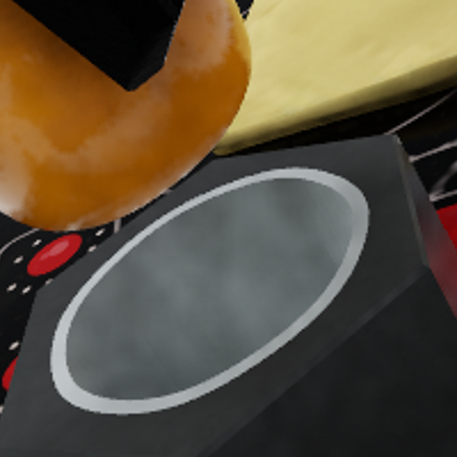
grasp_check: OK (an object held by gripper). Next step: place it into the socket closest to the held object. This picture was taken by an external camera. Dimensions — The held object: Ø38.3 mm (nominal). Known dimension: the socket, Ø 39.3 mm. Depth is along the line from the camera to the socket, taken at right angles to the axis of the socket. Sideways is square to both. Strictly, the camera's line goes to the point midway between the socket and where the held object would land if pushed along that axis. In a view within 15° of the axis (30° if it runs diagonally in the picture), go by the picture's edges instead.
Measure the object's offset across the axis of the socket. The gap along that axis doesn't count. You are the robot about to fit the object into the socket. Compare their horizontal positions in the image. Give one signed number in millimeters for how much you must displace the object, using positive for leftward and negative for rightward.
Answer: +2.0 mm
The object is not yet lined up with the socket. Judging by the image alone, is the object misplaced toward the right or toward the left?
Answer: Toward the right
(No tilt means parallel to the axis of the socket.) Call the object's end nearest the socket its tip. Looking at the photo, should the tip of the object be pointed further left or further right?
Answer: It should be pointed further left.
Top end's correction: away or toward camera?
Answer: away
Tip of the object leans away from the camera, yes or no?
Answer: Yes
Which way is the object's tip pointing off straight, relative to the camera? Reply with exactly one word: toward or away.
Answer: away
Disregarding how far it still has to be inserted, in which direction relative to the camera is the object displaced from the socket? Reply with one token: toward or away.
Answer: away
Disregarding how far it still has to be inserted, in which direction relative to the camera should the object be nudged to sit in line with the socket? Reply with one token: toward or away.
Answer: toward
